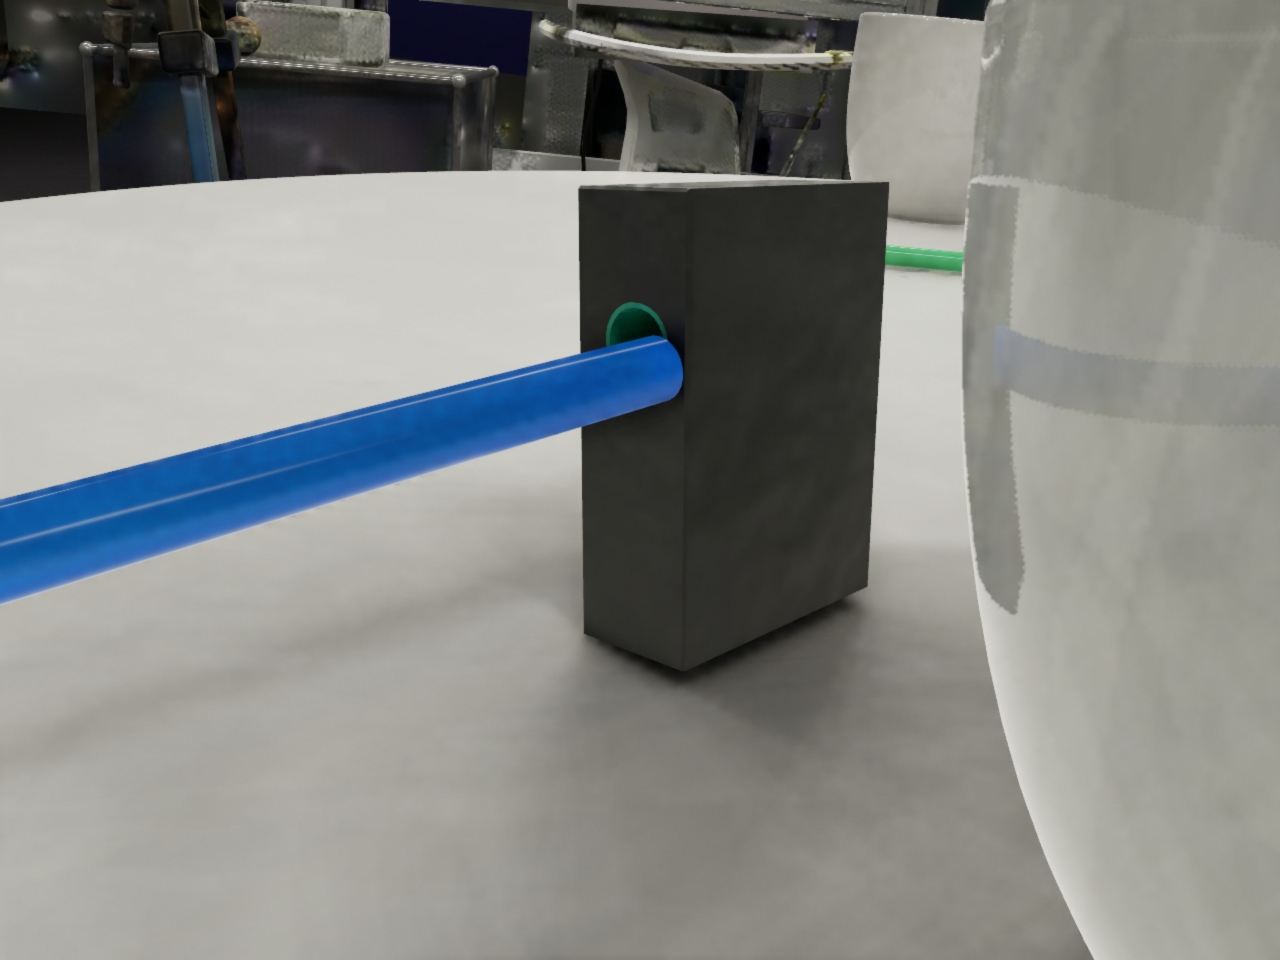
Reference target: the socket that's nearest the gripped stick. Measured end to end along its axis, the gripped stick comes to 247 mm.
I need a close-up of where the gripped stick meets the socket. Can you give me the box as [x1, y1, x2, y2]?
[430, 240, 770, 580]
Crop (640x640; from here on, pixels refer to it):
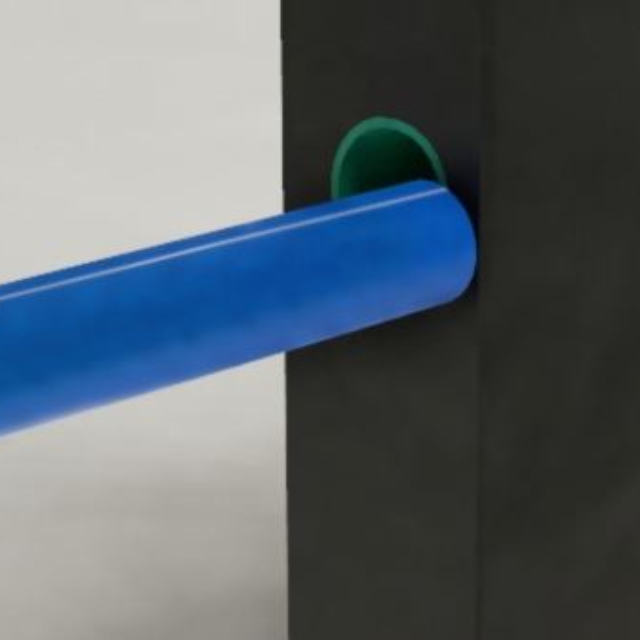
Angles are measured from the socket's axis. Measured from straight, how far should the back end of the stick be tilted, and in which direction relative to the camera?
2°, toward the camera
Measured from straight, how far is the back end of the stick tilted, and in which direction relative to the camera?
2°, away from the camera
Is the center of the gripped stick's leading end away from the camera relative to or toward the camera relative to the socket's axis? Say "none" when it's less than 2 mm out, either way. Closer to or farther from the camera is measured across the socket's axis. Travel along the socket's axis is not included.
toward
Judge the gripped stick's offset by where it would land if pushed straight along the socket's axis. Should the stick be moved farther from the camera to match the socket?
Yes
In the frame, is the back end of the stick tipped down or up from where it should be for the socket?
down
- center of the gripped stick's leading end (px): [429, 241]
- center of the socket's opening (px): [388, 195]
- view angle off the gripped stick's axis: 46°
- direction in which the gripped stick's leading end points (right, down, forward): [0.70, -0.26, 0.67]
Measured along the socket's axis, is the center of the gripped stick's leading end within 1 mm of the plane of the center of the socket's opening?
yes
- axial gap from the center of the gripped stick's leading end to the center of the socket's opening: 0.8 mm
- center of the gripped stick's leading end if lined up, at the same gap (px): [379, 197]
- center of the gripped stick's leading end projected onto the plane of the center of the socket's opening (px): [438, 240]
